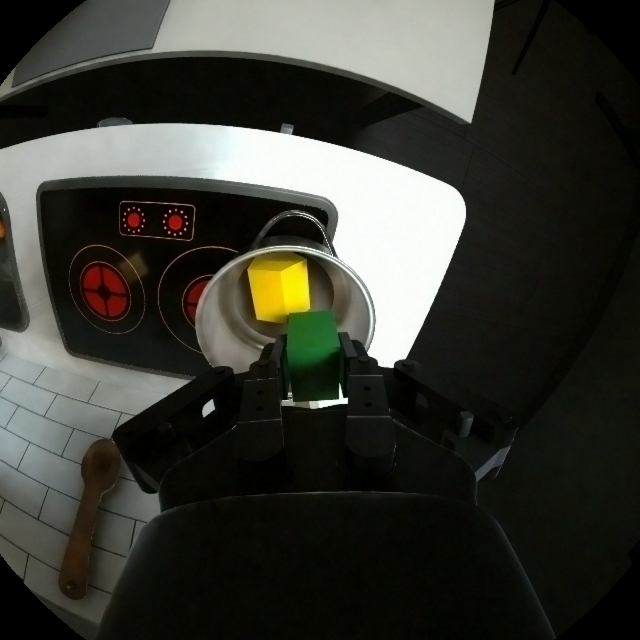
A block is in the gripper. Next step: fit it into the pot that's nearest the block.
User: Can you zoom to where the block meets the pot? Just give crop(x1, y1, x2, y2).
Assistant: crop(130, 130, 480, 480)
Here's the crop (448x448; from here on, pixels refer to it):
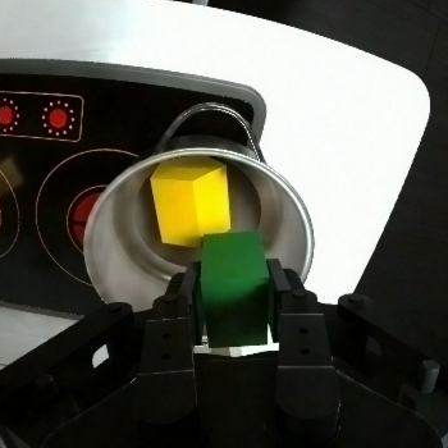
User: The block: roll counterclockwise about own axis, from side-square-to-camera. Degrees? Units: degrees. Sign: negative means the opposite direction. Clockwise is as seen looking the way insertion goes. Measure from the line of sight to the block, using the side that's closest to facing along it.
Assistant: -1
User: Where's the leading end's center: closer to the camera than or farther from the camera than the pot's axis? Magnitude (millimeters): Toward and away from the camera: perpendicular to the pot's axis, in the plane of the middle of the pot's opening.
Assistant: 1 mm closer
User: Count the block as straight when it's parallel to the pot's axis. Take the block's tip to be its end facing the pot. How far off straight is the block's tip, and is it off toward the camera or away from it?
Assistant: 3°, away from the camera
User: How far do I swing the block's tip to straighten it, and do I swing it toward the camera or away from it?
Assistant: 3°, toward the camera
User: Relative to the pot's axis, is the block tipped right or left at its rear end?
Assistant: left
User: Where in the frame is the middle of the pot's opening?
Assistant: [199, 262]
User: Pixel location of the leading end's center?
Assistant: [233, 265]
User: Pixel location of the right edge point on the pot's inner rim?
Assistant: [309, 250]
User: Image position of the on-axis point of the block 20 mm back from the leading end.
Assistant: [235, 290]
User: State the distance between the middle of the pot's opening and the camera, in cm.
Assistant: 18.1 cm
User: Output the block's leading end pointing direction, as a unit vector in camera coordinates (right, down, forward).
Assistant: [-0.06, -0.50, 0.86]
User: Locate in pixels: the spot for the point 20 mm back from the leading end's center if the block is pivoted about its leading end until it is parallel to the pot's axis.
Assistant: [238, 291]
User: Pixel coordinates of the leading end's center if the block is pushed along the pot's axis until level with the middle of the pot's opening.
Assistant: [232, 257]
